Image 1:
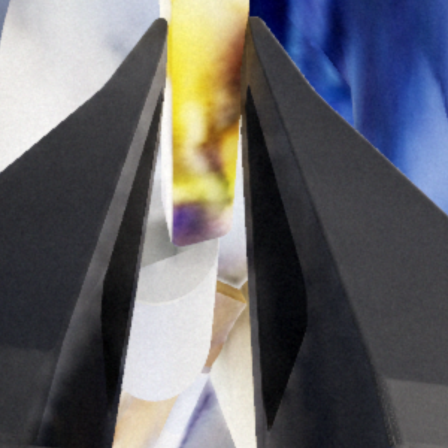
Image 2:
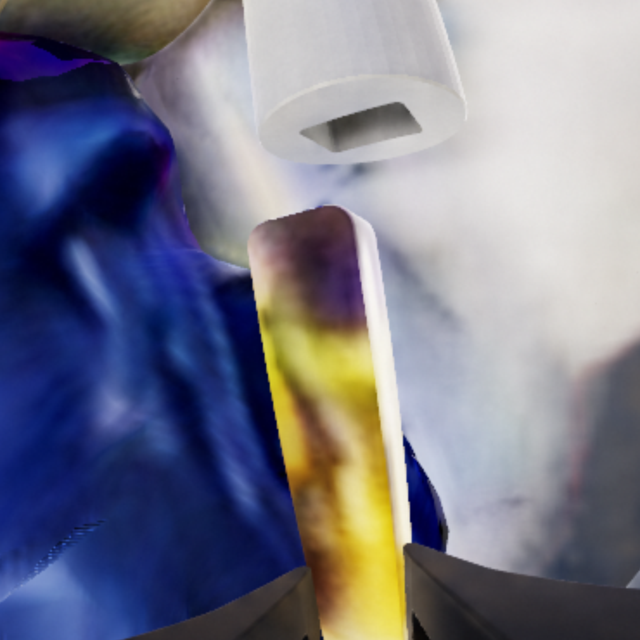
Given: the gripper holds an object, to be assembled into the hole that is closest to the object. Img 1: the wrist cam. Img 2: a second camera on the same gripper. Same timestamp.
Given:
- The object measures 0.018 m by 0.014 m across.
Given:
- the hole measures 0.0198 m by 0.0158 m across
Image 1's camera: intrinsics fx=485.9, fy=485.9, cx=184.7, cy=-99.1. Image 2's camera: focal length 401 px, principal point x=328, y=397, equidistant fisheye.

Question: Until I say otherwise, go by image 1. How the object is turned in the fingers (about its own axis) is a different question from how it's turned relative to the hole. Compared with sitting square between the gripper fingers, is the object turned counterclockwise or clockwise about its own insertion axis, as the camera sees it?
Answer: Counterclockwise

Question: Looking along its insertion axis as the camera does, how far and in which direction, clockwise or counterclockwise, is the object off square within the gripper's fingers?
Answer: It's 17.5° counterclockwise off square in the fingers.

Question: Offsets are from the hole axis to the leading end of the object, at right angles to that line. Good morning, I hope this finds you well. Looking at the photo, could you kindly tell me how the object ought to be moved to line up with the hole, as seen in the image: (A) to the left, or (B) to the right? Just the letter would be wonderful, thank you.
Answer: A

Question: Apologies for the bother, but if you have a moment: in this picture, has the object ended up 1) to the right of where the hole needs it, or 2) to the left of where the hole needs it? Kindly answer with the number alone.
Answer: 1

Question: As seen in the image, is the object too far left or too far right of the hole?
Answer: Too far right

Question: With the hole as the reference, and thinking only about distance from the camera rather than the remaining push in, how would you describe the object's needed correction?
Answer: Further from the camera

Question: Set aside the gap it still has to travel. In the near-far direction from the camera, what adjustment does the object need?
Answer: Move it farther from the camera.

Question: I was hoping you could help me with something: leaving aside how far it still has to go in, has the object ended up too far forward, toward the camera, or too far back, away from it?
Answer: forward

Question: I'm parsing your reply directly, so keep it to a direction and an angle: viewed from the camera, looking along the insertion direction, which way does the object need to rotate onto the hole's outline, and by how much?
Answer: counterclockwise 6.9°

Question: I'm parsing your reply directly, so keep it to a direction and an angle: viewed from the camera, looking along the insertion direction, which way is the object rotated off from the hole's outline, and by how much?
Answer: clockwise 6.9°
